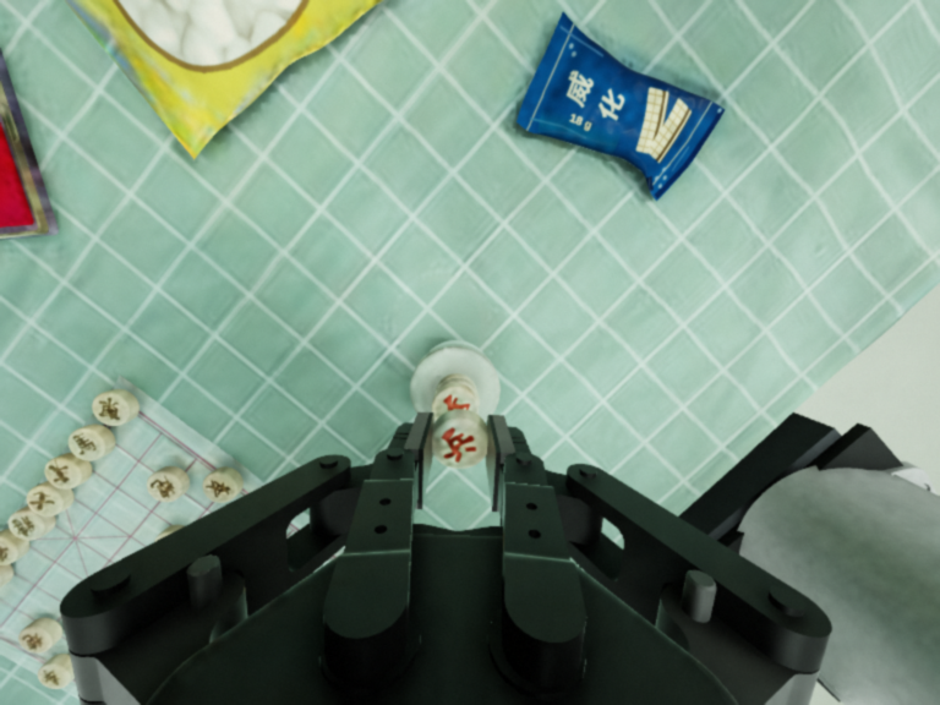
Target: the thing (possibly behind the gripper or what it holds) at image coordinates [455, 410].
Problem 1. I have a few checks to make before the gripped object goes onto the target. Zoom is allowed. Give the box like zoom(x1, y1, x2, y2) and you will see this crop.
zoom(380, 370, 510, 500)
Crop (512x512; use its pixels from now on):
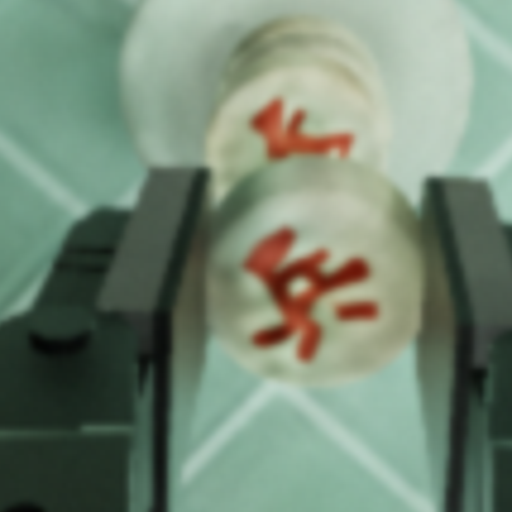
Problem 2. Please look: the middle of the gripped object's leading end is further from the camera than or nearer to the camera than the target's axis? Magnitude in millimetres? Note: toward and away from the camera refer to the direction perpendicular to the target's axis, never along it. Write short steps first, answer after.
Leading end at (315,246), target at (295,158)
Gap along the axis ≈ 30.0 mm
Pushed straight on, it lands at (315,155)
Its miss has a component of 3.5 px nearer to the camera
Scale that way ≈ 7.07 px/mm
Offset = 3.5 / 7.07 = 0.5 mm
So: Nearer, 0.5 mm
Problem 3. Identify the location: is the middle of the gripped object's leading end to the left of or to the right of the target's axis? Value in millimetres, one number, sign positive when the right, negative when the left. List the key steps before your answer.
Leading end at (315,246), target at (295,158)
Gap along the axis ≈ 30.0 mm
Pushed straight on, it lands at (315,155)
Its miss has a component of 19.5 px to the right
Scale that way ≈ 7.43 px/mm
Offset = 19.5 / 7.43 = 2.6 mm
So: 2.6
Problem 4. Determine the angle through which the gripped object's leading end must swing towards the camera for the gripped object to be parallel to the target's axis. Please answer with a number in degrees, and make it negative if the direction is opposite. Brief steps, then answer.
If it were straight, the gripped object would be seen about 23° from end-on
It's seen about 33° from end-on
Its tail end leans 33 - 23 = 10° further from the camera, so its leading end points nearer to the camera
So: -10
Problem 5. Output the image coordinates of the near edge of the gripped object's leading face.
(317,149)
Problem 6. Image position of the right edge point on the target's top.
(388,160)
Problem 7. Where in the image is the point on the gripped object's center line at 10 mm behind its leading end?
(313,298)
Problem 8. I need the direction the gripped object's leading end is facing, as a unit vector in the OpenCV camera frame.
[-0.01, -0.35, 0.94]
